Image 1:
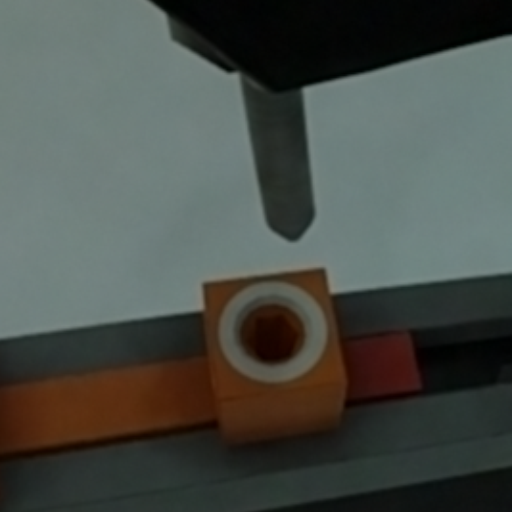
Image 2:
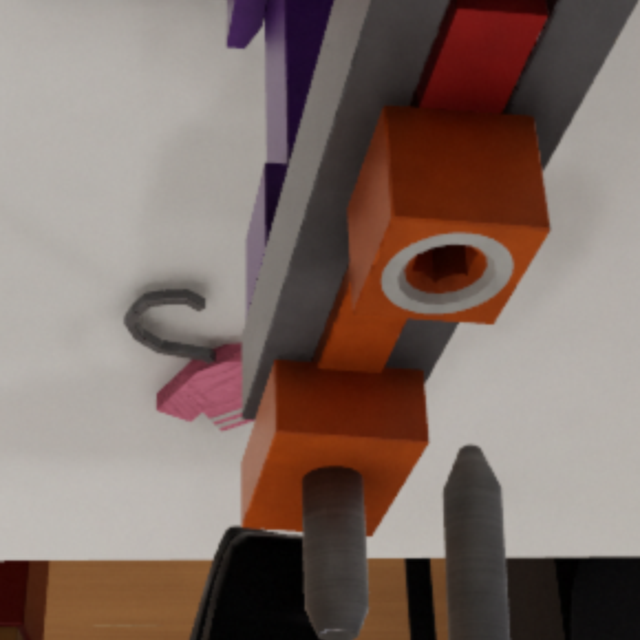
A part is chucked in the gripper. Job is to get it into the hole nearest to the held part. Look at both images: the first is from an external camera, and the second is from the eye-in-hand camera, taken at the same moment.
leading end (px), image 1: (293, 235)
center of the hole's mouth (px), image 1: (272, 330)
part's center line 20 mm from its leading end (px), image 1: (278, 137)
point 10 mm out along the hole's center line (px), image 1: (274, 296)
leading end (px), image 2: (469, 447)
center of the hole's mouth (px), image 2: (446, 275)
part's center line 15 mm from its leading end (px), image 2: (476, 580)
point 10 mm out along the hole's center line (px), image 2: (452, 345)
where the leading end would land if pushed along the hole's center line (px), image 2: (451, 265)
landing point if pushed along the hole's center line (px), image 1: (286, 329)

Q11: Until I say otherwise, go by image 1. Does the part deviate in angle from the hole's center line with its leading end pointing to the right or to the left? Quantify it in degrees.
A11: right, 7°

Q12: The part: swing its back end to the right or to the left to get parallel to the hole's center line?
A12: right

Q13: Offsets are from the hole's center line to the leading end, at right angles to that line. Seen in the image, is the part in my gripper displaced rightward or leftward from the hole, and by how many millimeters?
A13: Rightward, 1.9 mm

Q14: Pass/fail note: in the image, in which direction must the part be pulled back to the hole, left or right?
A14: Left

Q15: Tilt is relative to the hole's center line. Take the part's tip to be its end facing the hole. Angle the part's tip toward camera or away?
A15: toward
